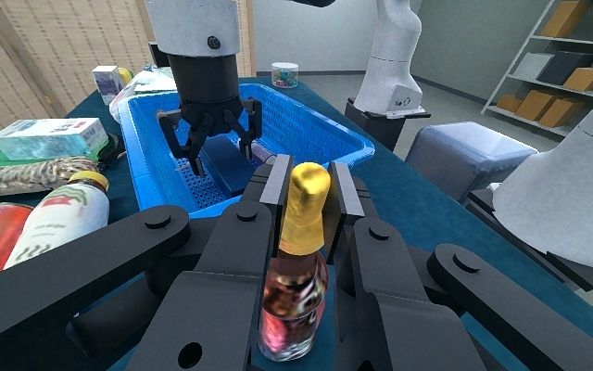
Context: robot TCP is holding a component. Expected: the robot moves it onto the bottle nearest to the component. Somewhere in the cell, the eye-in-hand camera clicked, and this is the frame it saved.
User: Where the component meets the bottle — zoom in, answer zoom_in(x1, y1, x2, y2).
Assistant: zoom_in(220, 120, 390, 290)
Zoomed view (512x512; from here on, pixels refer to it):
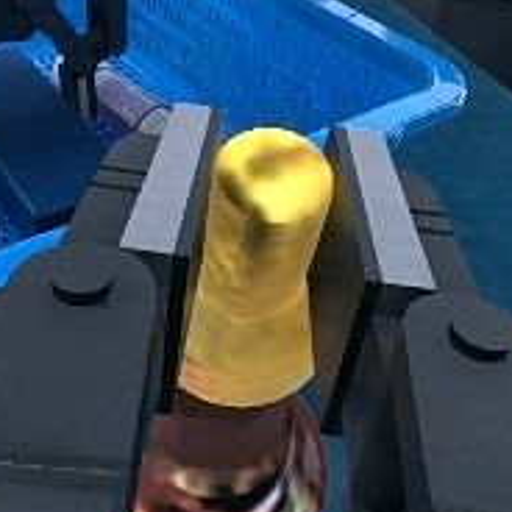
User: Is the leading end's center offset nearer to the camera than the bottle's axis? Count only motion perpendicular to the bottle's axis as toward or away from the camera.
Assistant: No
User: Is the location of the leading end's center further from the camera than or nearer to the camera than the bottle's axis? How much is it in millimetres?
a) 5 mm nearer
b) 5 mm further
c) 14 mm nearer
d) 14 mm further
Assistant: b
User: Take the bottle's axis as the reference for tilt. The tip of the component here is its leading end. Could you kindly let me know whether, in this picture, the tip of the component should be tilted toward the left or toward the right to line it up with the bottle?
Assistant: The tip should be tilted toward the right.
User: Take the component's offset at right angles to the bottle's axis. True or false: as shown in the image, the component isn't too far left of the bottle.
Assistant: True
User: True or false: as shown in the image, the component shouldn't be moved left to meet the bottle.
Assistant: False
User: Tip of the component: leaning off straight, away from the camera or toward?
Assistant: Away
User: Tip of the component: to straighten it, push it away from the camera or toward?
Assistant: Toward
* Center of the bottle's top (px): (216, 360)
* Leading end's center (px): (237, 313)
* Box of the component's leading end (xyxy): [143, 233, 330, 408]
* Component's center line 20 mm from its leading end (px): (250, 263)
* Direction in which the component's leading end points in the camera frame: [-0.10, 0.55, 0.83]
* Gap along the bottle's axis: 8 mm
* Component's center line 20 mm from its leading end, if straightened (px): (245, 235)
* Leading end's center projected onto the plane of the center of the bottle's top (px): (234, 341)
